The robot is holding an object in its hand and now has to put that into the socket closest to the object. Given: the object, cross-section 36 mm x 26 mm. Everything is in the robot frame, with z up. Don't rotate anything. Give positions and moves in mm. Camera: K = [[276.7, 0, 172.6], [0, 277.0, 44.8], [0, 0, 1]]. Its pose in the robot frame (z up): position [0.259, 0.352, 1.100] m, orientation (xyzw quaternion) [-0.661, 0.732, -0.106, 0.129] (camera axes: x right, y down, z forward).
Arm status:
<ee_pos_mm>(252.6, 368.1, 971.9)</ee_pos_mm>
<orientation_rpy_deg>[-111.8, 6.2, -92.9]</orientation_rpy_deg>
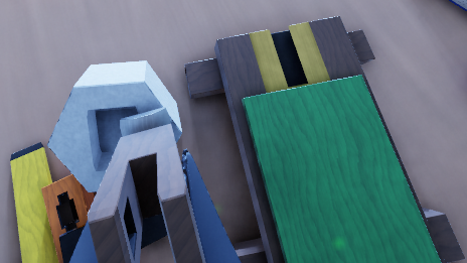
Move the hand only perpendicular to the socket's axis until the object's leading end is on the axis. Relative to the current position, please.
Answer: (1.4, 19.6, 2.3)
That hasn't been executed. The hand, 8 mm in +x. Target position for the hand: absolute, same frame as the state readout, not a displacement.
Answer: (260.6, 368.1, 971.9)
